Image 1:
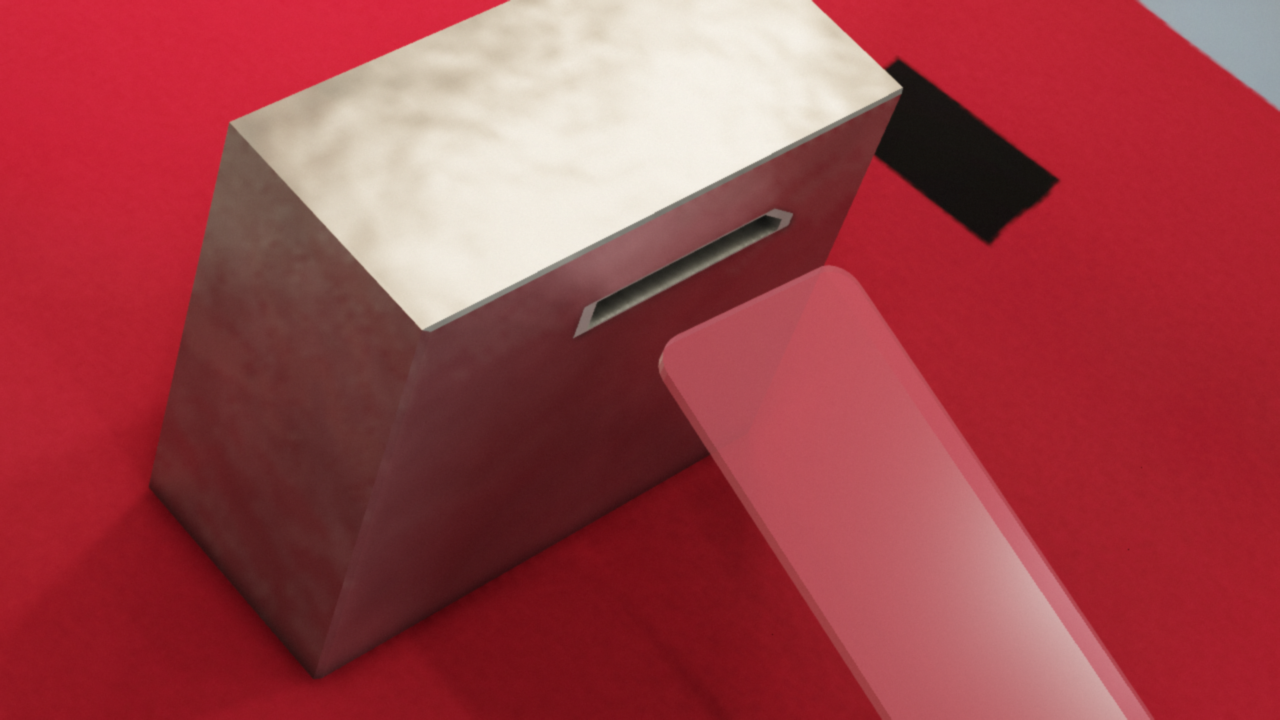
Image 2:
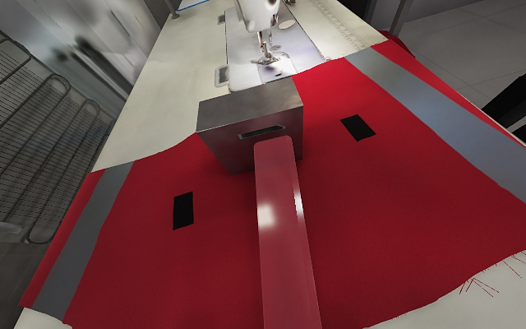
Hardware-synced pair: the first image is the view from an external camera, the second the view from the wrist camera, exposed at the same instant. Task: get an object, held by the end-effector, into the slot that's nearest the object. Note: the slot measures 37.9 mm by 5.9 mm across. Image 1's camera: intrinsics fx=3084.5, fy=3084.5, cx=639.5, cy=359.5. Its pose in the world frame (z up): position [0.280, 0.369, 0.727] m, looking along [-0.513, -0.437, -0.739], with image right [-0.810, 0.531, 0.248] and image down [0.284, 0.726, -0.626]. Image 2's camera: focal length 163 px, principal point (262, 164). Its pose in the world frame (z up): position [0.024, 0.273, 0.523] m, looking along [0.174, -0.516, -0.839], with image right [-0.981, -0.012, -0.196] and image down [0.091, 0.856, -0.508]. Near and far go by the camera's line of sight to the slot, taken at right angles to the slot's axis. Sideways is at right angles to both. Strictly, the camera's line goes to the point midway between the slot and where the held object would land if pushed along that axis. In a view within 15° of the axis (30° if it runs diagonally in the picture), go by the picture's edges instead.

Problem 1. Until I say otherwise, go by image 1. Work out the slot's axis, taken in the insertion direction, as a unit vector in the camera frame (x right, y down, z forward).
[-0.65, -0.67, 0.35]
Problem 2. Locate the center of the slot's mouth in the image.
(689, 264)
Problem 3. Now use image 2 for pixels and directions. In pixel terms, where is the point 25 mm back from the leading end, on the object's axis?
(274, 165)
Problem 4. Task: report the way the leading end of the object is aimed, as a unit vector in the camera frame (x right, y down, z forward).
[-0.07, -0.93, 0.37]
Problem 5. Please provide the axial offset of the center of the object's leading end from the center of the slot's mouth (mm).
7.2
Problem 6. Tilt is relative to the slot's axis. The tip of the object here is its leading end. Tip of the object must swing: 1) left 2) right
1
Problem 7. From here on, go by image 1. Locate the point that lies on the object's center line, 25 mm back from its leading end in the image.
(842, 446)
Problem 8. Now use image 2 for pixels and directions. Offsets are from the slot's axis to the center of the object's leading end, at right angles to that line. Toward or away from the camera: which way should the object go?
Toward the camera
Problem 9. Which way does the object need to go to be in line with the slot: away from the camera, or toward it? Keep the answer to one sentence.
It needs to go toward the camera.
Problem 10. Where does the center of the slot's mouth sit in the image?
(261, 131)
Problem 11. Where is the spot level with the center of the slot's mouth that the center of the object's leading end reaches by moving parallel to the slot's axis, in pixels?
(270, 133)
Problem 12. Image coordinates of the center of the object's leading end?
(271, 139)
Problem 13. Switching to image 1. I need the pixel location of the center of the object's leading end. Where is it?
(748, 304)
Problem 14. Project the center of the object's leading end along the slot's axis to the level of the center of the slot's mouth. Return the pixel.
(715, 270)
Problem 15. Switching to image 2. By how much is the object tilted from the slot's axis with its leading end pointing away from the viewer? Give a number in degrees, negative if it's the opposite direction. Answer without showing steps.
-10
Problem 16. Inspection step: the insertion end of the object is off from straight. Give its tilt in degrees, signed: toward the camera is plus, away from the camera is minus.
10°
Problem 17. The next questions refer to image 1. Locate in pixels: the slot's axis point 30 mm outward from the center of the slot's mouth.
(832, 409)
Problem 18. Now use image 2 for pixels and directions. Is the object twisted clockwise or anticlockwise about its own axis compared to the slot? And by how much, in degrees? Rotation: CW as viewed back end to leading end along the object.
9° anticlockwise
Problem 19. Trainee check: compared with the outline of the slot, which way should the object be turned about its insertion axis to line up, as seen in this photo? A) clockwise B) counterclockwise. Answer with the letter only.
A
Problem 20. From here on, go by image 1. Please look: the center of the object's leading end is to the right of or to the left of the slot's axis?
Right
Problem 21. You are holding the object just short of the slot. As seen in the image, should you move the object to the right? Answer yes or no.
No
